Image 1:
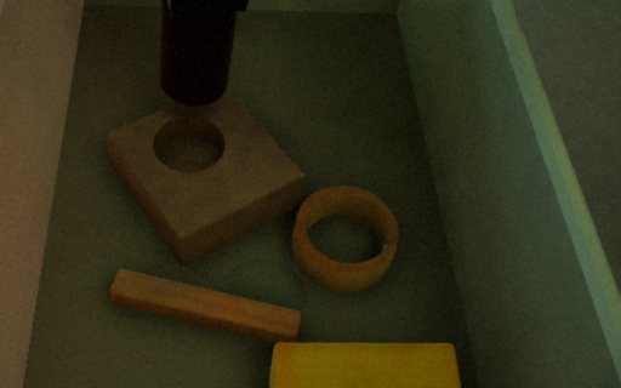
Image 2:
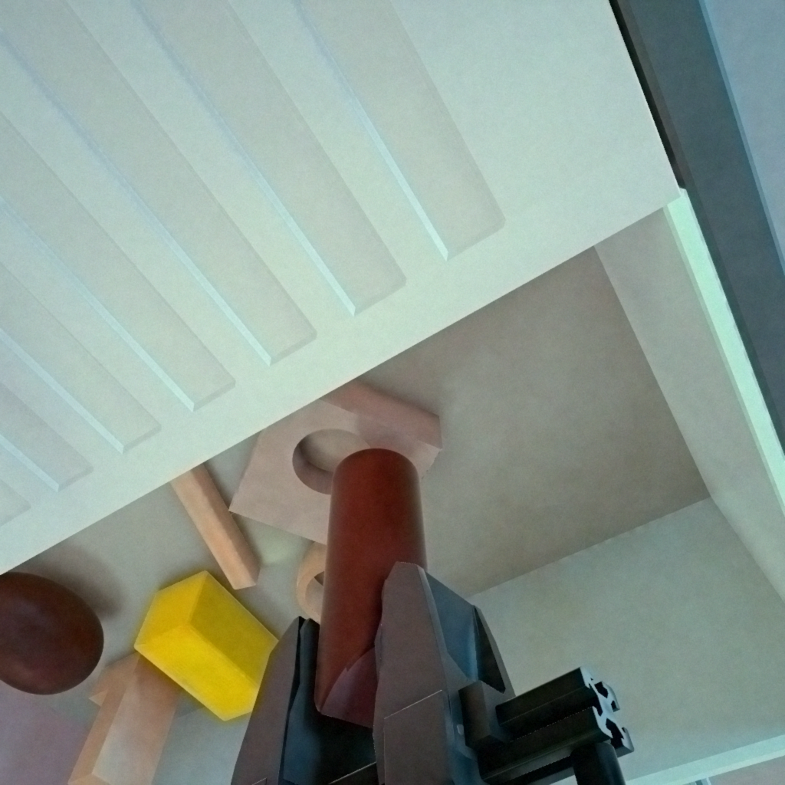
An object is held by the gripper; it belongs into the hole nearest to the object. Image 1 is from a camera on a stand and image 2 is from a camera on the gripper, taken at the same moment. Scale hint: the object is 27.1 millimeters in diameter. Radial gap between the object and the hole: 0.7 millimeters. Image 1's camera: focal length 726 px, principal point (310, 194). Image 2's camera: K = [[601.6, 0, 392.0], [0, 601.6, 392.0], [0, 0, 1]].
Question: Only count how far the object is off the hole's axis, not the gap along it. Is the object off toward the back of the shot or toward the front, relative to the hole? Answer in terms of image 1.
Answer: Toward the back

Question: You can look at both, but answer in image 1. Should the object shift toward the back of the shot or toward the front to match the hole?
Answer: Toward the front

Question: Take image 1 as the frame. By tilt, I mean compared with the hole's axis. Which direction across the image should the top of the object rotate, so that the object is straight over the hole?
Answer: Left

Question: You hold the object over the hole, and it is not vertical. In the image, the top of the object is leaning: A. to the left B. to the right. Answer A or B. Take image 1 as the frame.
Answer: B

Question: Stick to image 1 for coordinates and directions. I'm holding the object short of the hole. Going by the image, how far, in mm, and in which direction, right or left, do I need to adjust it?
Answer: 2.6 mm, left

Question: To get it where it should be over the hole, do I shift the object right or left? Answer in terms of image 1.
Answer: left
